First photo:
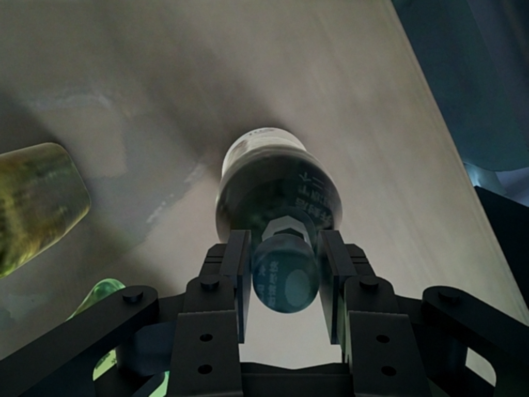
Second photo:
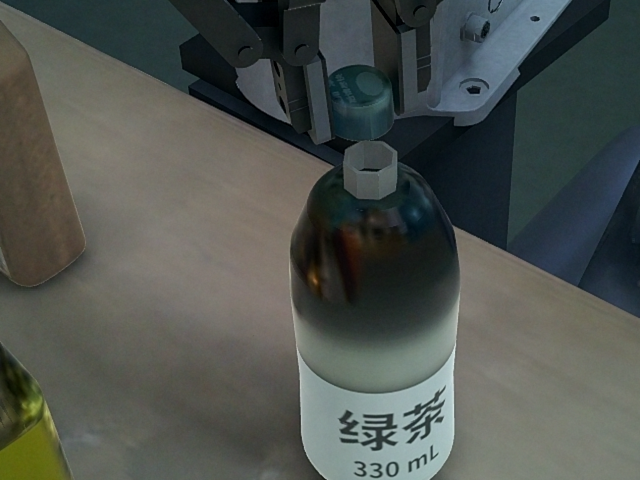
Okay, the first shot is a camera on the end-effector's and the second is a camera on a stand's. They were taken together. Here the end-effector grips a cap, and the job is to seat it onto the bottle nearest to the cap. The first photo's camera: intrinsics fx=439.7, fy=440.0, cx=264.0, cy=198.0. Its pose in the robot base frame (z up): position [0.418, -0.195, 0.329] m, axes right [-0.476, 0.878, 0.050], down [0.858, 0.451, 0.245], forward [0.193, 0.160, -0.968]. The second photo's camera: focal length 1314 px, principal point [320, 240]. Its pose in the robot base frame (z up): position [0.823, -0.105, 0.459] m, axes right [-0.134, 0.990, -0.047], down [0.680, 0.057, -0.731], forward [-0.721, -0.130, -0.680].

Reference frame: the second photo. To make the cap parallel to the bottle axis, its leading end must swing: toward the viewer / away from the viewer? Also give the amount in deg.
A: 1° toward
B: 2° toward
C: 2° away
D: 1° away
B
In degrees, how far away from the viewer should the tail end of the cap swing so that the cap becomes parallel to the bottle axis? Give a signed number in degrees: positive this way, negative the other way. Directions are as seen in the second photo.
2
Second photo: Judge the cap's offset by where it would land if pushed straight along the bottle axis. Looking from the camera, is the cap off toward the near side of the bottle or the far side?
Near side
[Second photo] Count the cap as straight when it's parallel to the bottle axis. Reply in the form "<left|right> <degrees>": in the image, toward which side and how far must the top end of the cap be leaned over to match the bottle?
right 3
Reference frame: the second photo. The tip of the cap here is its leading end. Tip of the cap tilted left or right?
Right
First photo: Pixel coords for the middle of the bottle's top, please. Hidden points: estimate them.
[287, 247]
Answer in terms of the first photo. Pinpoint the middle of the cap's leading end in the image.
[284, 264]
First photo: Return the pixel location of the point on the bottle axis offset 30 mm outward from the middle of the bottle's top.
[296, 278]
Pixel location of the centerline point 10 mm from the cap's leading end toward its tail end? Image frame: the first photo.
[285, 276]
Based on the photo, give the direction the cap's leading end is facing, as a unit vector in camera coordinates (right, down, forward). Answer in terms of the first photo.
[0.00, -0.26, 0.97]
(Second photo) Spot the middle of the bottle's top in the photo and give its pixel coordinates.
[370, 157]
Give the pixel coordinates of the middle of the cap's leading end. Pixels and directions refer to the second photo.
[360, 119]
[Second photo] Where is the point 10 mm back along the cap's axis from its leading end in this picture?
[358, 97]
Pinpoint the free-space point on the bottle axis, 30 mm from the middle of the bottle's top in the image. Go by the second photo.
[368, 88]
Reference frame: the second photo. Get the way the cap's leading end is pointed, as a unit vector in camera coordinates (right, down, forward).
[0.09, 0.70, 0.70]
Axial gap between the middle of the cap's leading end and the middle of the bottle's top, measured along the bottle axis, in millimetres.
17.7 mm
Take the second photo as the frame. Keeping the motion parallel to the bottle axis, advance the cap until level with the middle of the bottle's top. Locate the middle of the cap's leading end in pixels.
[362, 159]
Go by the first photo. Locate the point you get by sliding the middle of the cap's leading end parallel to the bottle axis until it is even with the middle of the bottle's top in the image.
[280, 247]
